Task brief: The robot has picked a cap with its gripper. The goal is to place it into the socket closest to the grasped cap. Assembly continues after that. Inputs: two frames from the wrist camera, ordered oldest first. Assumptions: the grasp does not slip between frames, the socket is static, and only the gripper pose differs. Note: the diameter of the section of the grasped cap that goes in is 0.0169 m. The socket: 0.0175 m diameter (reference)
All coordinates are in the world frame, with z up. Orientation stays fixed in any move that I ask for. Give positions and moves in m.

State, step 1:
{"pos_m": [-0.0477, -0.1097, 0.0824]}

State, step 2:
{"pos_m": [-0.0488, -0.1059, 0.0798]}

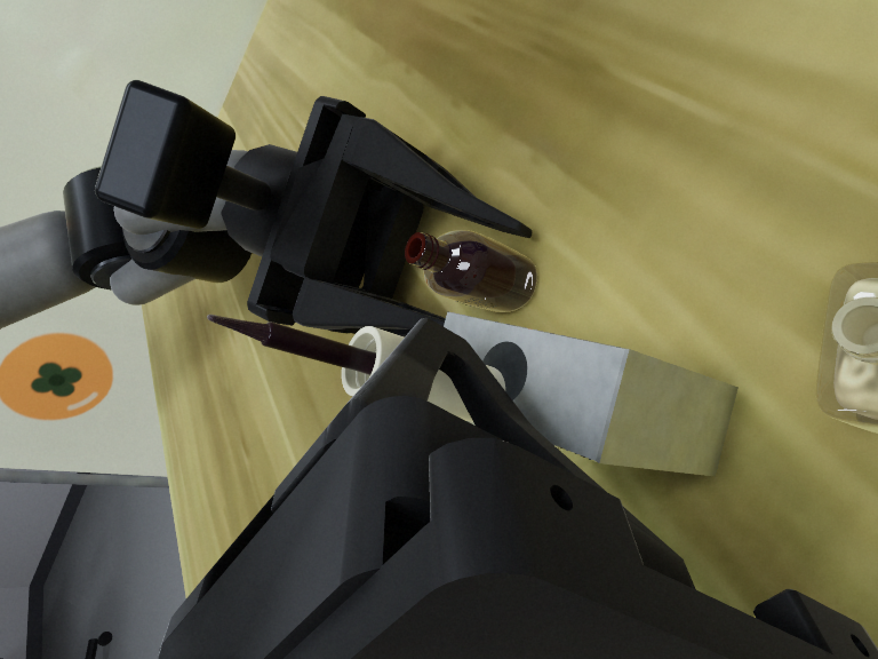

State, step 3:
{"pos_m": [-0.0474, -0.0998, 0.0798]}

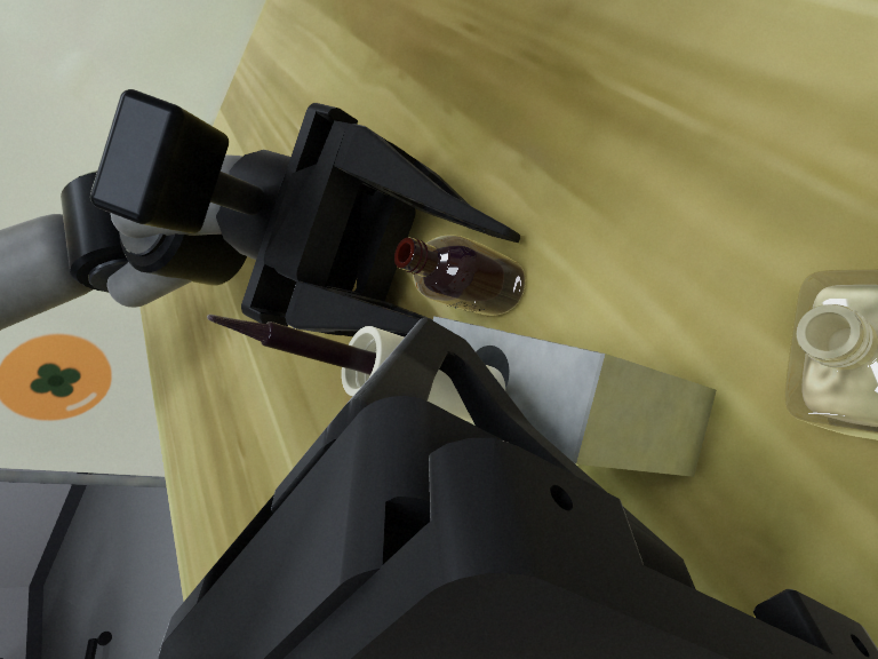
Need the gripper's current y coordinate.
-0.0998 m
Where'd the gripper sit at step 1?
[-0.0477, -0.1097, 0.0824]
